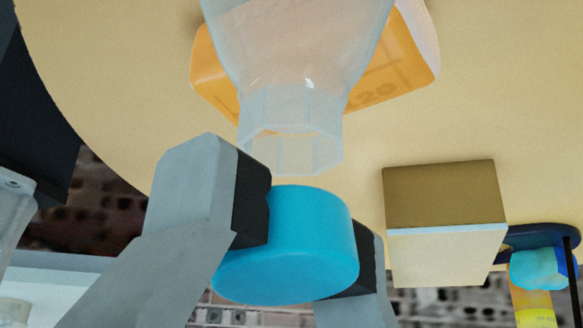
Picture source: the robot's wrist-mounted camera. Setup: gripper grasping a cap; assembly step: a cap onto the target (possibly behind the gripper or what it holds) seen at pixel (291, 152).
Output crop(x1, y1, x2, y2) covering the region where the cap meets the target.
crop(120, 38, 410, 328)
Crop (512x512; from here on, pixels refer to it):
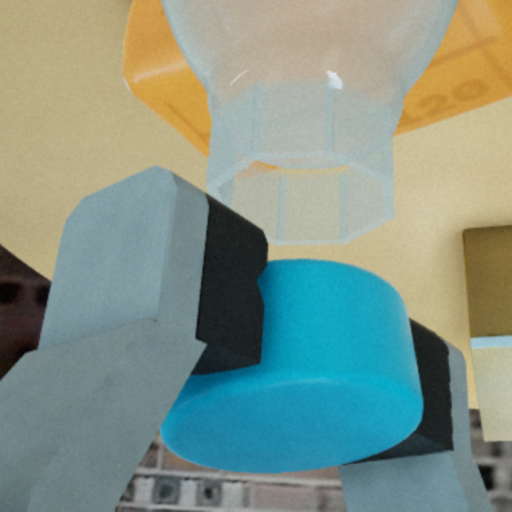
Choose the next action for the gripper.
Tilt the cap's rear end 6° left and 5° away from the camera, pivoting on its leading end. Shift the cap 1.9 mm right and 3.5 mm toward the camera. Then guide it straight on.
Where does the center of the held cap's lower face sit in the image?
[283, 319]
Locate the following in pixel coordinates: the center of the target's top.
[302, 202]
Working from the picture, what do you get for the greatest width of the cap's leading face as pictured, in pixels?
246 px
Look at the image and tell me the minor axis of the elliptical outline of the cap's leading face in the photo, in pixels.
115 px
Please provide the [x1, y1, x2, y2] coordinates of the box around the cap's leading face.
[160, 254, 405, 370]
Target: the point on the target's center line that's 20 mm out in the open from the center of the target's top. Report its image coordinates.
[298, 346]
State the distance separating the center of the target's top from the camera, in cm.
11.3 cm
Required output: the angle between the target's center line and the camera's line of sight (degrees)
60°
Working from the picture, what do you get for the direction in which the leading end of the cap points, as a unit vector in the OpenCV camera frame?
[-0.09, -0.83, 0.56]
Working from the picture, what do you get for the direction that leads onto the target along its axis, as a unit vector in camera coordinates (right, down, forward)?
[0.03, -0.87, 0.49]
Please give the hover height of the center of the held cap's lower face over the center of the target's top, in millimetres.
15.1 mm
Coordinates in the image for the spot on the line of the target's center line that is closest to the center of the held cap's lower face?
[299, 308]
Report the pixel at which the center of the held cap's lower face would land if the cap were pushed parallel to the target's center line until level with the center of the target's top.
[288, 215]
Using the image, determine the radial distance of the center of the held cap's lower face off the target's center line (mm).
4.0 mm
